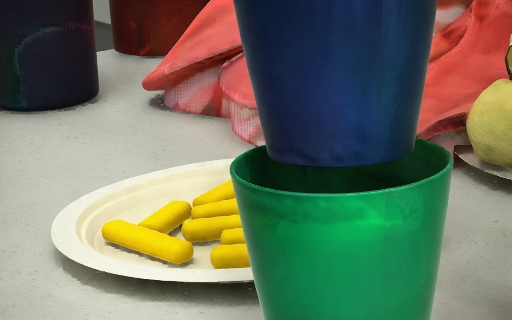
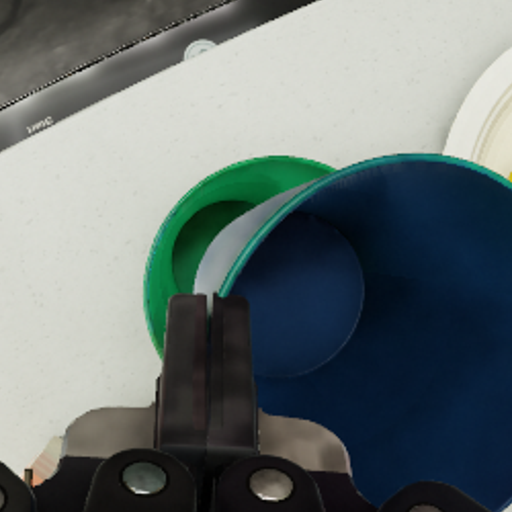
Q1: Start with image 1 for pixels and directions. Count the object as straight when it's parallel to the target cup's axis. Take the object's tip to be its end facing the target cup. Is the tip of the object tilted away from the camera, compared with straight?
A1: No
